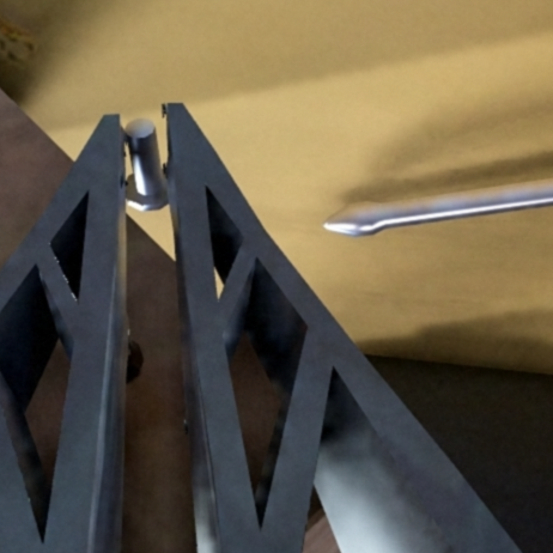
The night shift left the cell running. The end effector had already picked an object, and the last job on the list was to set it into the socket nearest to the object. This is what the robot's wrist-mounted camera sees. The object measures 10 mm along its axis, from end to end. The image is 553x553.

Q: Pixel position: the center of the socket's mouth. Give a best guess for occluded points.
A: (114, 361)
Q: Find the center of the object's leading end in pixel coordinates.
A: (151, 197)
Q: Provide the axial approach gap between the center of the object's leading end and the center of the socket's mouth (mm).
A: 15.6
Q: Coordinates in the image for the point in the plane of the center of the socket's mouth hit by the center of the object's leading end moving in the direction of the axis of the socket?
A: (168, 290)
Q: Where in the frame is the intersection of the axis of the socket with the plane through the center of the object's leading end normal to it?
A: (87, 272)
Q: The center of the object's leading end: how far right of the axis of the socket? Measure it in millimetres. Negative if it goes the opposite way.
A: 7.6
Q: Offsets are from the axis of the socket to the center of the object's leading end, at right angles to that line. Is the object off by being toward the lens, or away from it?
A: Away from the lens, 7.2 mm.
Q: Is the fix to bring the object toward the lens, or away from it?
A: Toward the lens, 7.2 mm.
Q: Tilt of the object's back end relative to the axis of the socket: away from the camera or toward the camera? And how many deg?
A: 1° toward
